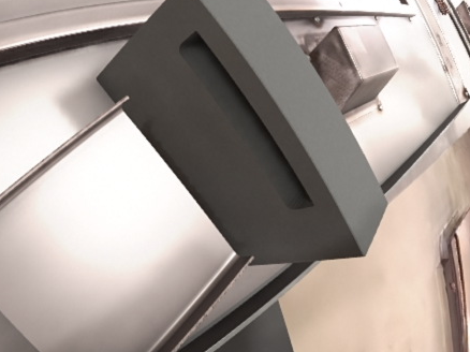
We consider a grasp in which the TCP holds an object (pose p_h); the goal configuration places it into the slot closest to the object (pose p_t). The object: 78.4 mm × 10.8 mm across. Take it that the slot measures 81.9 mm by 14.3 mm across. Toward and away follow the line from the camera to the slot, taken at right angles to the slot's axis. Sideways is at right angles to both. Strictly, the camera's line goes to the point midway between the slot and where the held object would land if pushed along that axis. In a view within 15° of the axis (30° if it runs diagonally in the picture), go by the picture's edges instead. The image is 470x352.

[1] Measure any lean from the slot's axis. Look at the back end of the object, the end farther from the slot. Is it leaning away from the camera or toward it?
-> Away

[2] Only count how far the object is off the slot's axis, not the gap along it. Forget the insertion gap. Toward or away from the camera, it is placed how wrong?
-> Too far away from the camera

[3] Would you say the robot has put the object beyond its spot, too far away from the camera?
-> Yes

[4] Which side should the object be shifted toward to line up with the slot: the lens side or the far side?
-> the lens side

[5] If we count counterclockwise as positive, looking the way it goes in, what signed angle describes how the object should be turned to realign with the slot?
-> -2°
